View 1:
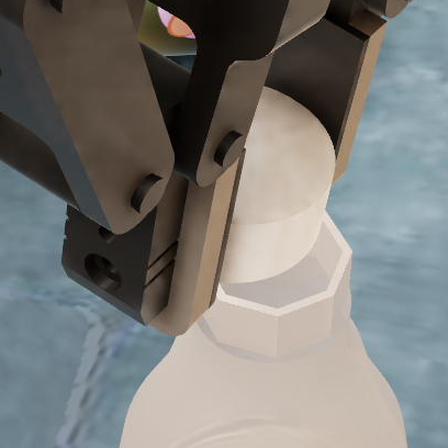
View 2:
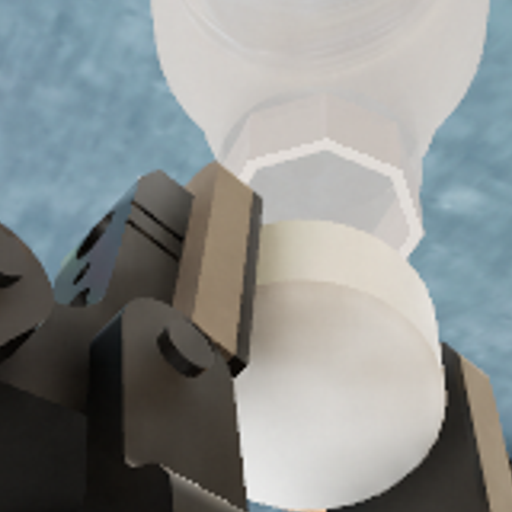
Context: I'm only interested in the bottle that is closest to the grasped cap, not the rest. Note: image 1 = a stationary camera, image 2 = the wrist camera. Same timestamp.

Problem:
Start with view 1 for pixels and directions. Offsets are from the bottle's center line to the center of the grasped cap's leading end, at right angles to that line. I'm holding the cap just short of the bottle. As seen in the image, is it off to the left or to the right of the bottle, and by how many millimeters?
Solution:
To the left, 8.0 mm

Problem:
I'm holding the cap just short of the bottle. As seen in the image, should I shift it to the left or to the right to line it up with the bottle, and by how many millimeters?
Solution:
To the right, 8.0 mm

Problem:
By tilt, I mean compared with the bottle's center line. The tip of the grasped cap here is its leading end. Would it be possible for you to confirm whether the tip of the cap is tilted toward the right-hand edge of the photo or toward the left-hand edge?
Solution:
It is tilted toward the left-hand edge.
